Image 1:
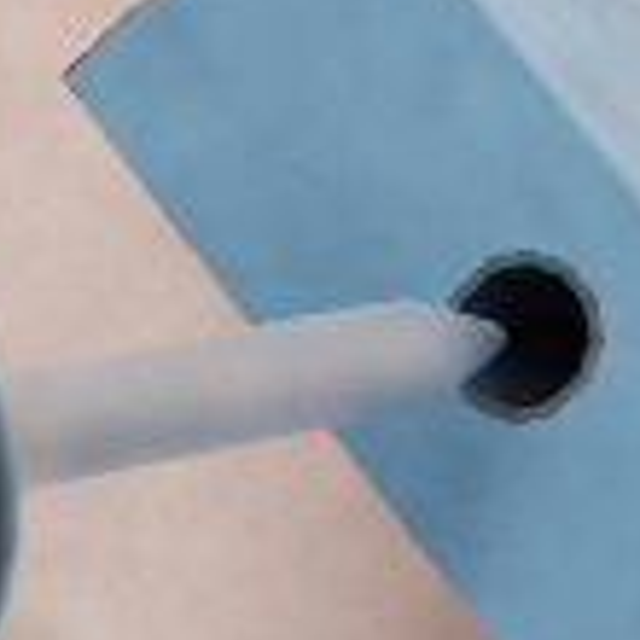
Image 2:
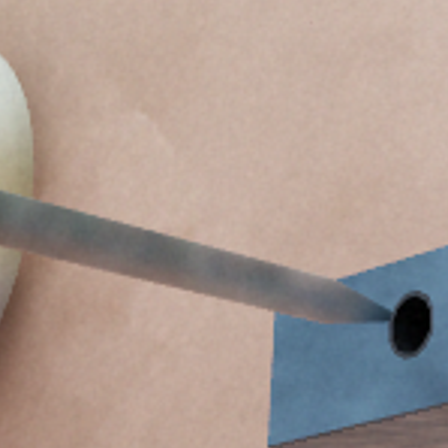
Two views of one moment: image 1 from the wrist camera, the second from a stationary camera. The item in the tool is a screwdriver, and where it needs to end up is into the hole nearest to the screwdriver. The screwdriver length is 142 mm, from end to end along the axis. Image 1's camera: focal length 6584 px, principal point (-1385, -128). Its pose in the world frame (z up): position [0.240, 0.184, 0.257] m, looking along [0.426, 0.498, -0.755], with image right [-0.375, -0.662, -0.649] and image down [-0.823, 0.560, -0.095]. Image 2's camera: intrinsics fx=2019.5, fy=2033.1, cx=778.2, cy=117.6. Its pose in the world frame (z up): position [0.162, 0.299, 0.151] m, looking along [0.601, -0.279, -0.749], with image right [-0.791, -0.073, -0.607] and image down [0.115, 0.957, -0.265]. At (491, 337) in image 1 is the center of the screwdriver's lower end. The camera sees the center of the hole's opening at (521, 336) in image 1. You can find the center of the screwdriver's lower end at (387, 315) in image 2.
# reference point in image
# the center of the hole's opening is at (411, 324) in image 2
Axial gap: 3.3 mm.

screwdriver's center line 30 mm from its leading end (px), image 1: (121, 418)
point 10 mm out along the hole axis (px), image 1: (400, 324)
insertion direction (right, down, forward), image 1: [0.65, 0.10, 0.75]
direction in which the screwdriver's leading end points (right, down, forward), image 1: [0.63, -0.03, 0.78]
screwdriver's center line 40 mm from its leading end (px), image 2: (29, 233)
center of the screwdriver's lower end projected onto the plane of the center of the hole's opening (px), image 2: (413, 322)
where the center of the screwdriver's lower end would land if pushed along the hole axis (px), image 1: (529, 341)

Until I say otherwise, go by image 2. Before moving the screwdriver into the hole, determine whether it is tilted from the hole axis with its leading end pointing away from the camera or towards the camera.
away

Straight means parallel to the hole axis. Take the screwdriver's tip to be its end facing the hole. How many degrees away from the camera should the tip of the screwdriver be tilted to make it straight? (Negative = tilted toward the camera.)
-8°

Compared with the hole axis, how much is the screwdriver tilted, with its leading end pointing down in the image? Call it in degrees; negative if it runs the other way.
-1

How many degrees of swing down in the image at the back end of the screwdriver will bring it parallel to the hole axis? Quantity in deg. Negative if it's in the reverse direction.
-1

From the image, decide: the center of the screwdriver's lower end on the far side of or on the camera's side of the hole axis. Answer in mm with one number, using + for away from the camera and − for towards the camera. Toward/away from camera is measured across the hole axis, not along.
0

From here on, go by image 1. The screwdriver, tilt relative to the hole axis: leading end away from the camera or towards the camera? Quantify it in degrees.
away, 2°

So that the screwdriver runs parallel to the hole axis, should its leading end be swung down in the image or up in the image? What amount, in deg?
down, 7°

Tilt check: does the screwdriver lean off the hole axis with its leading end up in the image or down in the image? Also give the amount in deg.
up, 7°
